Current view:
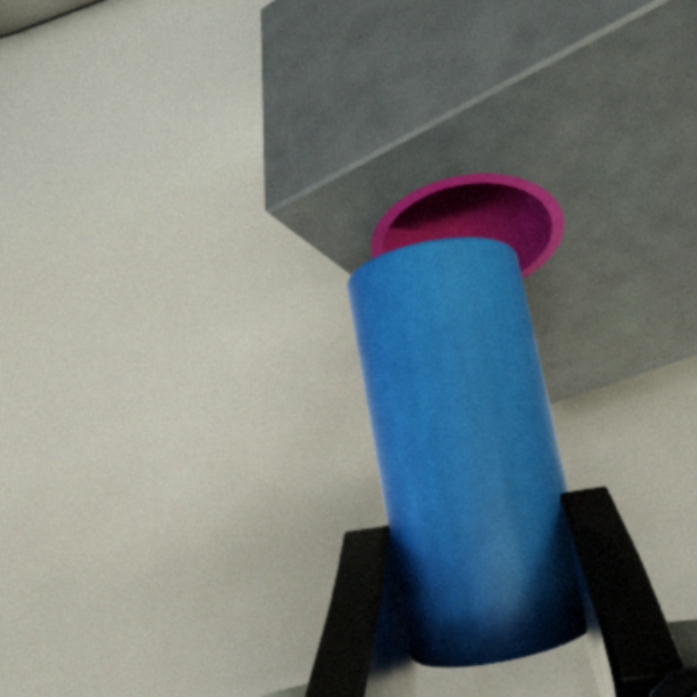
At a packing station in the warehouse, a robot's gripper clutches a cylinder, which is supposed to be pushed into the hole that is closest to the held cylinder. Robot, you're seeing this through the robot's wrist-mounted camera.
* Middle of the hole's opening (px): (468, 242)
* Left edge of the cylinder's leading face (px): (347, 286)
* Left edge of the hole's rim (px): (384, 257)
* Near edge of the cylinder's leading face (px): (424, 238)
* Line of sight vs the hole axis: 53°
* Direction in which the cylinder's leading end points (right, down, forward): [-0.19, -0.97, 0.17]
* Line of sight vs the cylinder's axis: 71°
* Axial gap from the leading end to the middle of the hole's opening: 5.7 mm
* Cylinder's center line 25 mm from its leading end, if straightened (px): (451, 402)
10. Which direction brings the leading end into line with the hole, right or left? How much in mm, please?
7.0 mm right
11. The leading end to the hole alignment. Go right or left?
Right
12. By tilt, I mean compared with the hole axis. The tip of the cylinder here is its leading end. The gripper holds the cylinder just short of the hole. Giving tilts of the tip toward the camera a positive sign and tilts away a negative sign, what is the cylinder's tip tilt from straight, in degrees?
+16°
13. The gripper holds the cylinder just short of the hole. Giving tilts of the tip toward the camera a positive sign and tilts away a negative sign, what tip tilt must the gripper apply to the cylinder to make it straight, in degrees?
-16°
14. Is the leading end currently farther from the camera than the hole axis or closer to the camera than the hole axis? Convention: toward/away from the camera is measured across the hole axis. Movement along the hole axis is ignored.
Closer
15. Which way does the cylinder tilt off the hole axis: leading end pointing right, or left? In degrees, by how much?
2° left
